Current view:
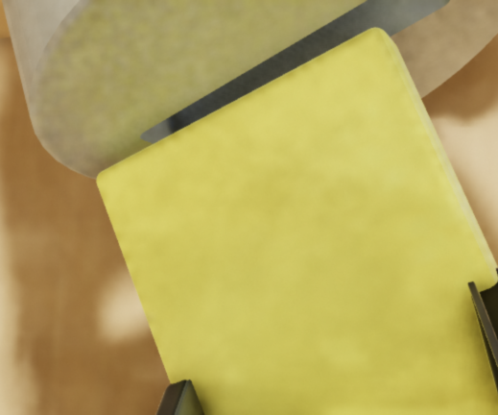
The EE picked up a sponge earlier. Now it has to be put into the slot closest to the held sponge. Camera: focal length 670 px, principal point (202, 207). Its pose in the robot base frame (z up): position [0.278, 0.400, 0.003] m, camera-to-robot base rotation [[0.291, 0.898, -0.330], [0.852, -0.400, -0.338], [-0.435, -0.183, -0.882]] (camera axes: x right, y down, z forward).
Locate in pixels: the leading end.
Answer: (235, 109)

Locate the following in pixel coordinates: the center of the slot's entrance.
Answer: (287, 72)

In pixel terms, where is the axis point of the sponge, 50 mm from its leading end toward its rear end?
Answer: (324, 321)

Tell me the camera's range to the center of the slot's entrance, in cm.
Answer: 15.2 cm

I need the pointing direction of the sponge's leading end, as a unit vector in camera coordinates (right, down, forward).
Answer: [-0.37, -0.92, 0.13]

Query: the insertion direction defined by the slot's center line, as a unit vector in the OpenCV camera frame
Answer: [-0.29, -0.90, 0.33]

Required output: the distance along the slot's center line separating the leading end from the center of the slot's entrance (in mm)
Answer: 4 mm

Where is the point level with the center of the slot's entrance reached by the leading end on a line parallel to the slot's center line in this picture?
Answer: (230, 95)

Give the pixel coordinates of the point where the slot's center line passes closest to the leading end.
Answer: (293, 86)

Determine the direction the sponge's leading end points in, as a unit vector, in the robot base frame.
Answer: [-0.98, 0.01, 0.21]

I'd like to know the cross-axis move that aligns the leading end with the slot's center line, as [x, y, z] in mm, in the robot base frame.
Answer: [0.0, 13.1, -3.0]

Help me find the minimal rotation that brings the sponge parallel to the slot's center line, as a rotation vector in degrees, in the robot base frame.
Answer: [0, -12, 0]

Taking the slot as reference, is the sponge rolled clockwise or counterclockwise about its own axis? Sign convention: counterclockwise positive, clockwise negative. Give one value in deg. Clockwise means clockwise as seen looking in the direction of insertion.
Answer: -2

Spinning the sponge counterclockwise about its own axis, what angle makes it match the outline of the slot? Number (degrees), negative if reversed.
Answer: +2

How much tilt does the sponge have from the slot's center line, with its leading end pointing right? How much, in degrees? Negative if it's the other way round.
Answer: -2

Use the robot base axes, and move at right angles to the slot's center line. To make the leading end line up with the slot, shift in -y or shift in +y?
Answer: +y

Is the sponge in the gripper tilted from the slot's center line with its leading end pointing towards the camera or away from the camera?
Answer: towards
